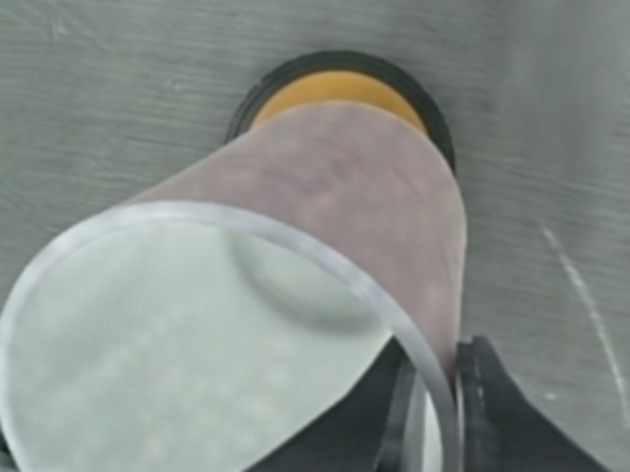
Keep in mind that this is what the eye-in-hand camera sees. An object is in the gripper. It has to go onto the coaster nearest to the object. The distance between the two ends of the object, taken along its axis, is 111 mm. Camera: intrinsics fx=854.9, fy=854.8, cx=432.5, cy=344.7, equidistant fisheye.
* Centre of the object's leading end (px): (343, 217)
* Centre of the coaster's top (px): (335, 169)
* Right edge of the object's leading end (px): (463, 219)
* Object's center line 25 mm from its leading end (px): (322, 251)
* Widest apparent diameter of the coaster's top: 239 px
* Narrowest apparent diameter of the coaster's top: 233 px
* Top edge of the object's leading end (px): (335, 99)
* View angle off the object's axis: 23°
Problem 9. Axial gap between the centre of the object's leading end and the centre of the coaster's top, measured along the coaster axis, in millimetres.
Unclear from nearly end-on: probably 35 to 66 mm. A look from the side would settle it.
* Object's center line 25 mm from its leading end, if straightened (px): (321, 229)
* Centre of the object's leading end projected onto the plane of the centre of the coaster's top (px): (379, 197)
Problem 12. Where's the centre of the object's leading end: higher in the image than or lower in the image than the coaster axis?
Lower
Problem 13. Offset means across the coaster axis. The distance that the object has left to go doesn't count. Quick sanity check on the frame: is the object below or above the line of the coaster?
Below
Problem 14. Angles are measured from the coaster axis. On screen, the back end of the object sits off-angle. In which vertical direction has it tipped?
Down
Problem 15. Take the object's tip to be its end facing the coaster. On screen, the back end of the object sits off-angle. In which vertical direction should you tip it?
Up
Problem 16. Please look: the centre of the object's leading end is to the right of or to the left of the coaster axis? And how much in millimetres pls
16 mm right
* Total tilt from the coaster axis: 13°
